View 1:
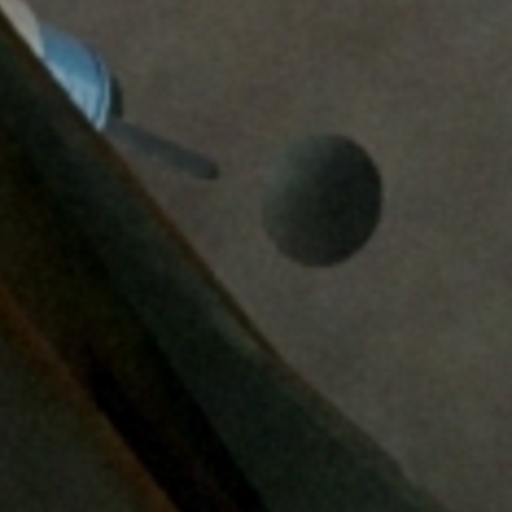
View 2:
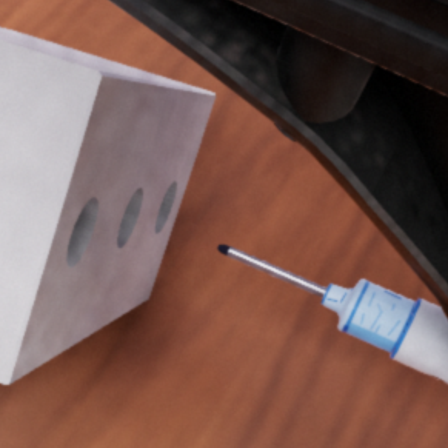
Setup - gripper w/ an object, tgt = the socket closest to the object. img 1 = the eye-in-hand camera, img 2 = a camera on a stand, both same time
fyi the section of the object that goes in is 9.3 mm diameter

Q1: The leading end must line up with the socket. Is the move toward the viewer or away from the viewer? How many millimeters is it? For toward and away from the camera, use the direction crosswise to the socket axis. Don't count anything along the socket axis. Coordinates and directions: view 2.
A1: 0.4 mm toward
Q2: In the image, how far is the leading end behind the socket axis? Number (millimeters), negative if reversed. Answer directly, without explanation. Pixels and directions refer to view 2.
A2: 0.4
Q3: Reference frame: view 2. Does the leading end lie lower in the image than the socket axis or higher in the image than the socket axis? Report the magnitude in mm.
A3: 0.5 mm higher
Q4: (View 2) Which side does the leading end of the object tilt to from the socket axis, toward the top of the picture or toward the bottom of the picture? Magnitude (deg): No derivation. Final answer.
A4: 4 degrees up
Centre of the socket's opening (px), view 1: (320, 200)
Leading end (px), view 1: (215, 173)
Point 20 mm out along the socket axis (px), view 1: (194, 162)
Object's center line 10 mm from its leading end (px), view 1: (150, 144)
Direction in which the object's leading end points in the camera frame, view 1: [0.57, 0.25, 0.78]
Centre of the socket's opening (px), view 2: (130, 218)
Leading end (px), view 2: (218, 246)
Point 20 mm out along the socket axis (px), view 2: (239, 257)
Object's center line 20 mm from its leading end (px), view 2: (329, 295)
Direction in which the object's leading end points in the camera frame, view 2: [-0.87, -0.42, 0.28]
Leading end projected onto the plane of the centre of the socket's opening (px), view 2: (131, 216)
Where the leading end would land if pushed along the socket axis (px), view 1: (314, 202)
